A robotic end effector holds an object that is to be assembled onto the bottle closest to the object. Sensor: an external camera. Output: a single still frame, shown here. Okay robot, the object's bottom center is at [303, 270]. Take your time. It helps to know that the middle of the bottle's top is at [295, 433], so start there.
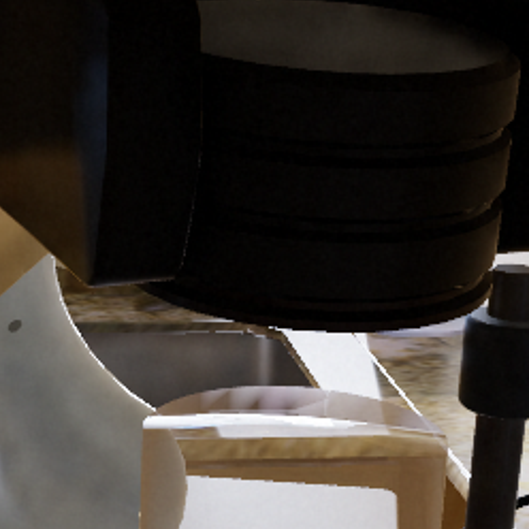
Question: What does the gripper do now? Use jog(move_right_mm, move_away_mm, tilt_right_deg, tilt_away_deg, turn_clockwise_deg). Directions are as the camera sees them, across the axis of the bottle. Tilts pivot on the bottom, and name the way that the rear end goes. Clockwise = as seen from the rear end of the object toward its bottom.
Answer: jog(0.2, 0.1, -2, 3, 0)
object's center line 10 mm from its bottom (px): [314, 147]
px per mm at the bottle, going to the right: 12.2
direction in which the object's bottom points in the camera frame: [-0.07, 0.92, 0.39]
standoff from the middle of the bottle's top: 13.8 mm
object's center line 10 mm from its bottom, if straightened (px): [310, 145]
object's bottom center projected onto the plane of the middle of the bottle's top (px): [293, 434]
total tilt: 4°
